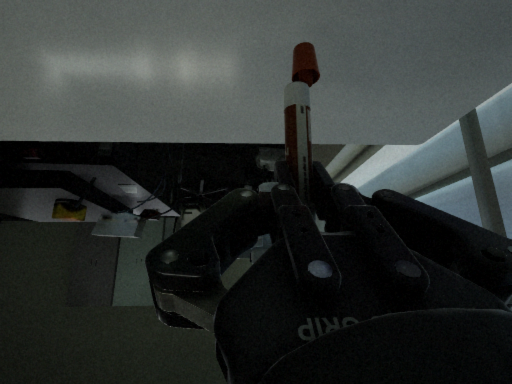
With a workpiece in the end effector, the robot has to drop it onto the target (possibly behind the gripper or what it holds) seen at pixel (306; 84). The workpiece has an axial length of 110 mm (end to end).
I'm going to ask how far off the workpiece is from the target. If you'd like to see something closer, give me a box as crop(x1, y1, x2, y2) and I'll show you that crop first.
crop(230, 50, 330, 150)
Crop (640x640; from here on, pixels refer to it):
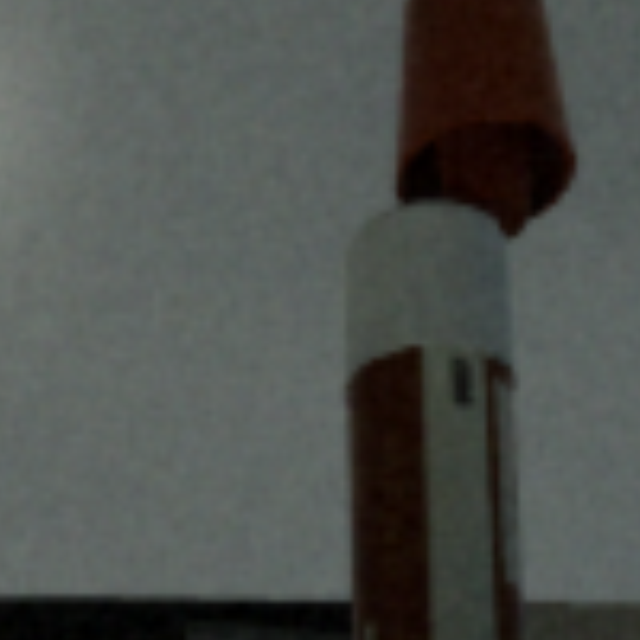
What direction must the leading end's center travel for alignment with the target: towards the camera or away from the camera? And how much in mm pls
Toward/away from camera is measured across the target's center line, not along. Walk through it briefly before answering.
Leading end at (424, 252), target at (487, 223)
Gap along the axis ≈ 2.4 mm
Pushed straight on, it lands at (423, 233)
Its miss has a component of 0.6 px away from the camera
Scale that way ≈ 6.04 px/mm
Offset = 0.6 / 6.04 = 0.1 mm
=> 0.1 mm towards
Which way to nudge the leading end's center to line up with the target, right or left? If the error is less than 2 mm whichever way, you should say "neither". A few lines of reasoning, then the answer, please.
Leading end at (424, 252), target at (487, 223)
Gap along the axis ≈ 2.4 mm
Pushed straight on, it lands at (423, 233)
Its miss has a component of 65.4 px left
Scale that way ≈ 9.64 px/mm
Offset = 65.4 / 9.64 = 6.8 mm
=> Right
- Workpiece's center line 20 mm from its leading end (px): (429, 420)
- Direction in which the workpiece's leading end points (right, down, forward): [0.01, -0.96, 0.26]
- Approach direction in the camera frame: [-0.01, -0.96, 0.26]
